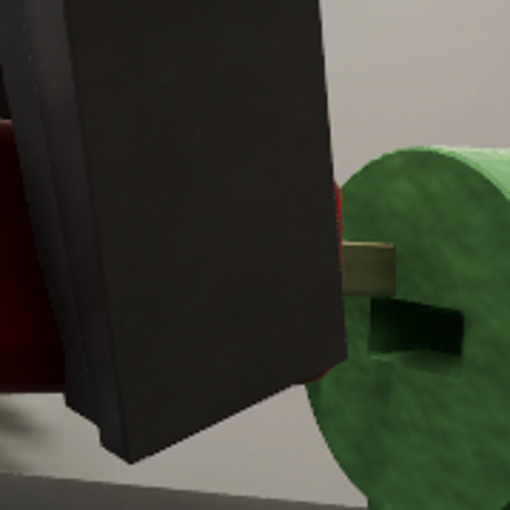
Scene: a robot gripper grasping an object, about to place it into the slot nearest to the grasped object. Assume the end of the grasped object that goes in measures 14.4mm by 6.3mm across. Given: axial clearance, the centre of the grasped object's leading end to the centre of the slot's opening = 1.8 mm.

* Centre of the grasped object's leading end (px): (358, 274)
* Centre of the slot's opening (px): (414, 335)
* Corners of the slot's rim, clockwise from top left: (370, 293), (464, 311), (461, 380), (367, 357)
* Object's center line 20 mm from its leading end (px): (224, 270)
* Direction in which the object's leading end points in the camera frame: [0.73, 0.14, 0.67]
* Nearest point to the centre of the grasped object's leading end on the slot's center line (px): (403, 336)
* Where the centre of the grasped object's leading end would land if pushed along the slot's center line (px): (369, 273)

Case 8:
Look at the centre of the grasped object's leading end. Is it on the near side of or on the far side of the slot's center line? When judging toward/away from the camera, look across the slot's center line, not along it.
Far side

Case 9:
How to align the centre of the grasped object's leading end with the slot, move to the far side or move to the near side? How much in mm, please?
6.9 mm to the near side

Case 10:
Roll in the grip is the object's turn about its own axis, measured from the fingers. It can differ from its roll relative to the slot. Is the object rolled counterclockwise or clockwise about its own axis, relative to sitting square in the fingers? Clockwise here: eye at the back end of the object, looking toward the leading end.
Counterclockwise

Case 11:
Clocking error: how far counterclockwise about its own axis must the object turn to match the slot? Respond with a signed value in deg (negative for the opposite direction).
-10

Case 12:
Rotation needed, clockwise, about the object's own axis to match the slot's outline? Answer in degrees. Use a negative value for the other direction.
10

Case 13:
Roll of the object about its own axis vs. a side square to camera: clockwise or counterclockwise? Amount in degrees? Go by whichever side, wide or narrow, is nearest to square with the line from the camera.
5° counterclockwise

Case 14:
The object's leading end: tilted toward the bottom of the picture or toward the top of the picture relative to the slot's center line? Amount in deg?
4° down
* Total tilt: 4°
